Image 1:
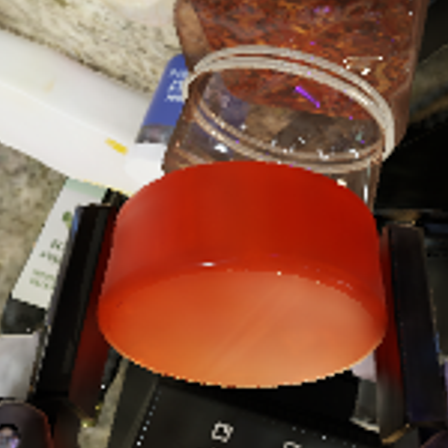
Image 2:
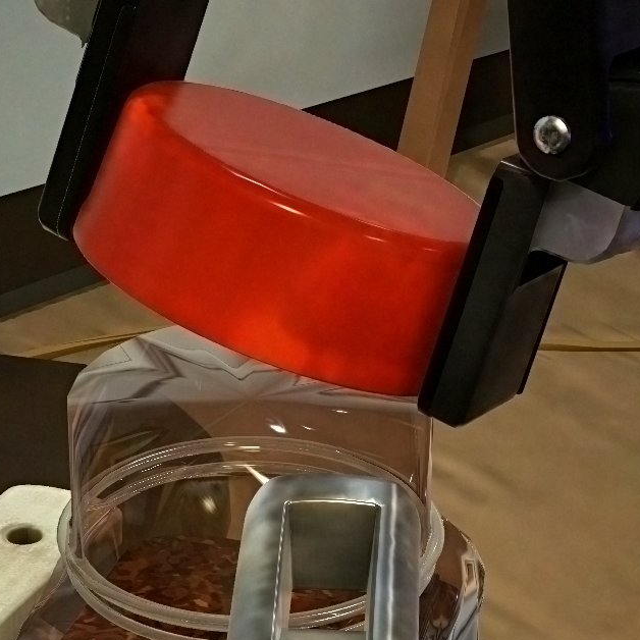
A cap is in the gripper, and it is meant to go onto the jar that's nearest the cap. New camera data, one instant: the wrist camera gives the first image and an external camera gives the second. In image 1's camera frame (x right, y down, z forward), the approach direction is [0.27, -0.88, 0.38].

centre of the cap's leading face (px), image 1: [246, 242]
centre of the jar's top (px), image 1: [262, 200]
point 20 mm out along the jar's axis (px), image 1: [238, 282]
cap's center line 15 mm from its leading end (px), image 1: [243, 305]
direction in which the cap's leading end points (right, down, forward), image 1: [0.03, -0.74, 0.68]
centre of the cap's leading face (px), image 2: [263, 306]
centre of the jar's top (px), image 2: [250, 397]
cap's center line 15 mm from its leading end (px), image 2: [302, 207]
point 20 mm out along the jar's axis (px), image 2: [250, 267]
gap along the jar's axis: 11.9 mm
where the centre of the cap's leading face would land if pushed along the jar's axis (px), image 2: [263, 382]
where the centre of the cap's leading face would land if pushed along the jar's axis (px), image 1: [260, 193]

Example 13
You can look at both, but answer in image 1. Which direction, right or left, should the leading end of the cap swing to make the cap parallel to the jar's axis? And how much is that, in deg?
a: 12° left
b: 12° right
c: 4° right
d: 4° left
b

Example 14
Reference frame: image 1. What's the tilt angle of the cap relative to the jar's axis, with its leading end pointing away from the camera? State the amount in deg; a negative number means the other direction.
21

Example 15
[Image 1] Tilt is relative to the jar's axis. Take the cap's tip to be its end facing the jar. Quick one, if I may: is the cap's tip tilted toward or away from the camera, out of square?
Away

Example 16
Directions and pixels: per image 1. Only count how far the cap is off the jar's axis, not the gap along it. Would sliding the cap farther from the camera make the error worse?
No

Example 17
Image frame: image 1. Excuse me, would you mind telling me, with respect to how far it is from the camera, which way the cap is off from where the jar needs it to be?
Too near the camera
